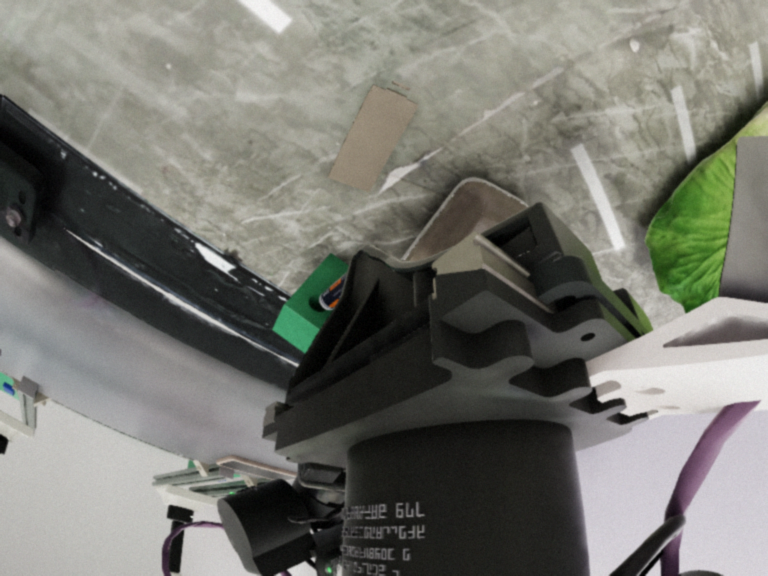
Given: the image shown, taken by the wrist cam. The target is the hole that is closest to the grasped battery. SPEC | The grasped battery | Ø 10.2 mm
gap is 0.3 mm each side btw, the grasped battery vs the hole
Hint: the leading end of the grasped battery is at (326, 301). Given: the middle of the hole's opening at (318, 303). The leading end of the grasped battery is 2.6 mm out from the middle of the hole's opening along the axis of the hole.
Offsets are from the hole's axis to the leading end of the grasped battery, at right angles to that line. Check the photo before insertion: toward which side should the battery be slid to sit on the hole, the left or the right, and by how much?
The left, 3.5 mm

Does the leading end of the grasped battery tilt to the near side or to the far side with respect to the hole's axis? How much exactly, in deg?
3.4° to the far side

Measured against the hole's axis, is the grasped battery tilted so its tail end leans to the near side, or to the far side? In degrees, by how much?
3.4° to the near side

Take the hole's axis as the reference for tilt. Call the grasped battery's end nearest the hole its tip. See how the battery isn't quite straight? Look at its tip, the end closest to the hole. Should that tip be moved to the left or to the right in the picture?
Right

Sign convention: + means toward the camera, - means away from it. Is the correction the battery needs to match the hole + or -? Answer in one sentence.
The correction is +.

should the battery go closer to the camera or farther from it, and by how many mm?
closer to the camera, 2.0 mm
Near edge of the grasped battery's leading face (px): (322, 308)
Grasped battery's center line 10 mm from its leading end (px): (336, 293)
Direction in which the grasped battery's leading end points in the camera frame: [-0.61, 0.43, 0.66]
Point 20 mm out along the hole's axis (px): (331, 280)
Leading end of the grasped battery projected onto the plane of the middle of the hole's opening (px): (325, 304)
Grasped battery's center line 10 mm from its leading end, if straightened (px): (333, 290)
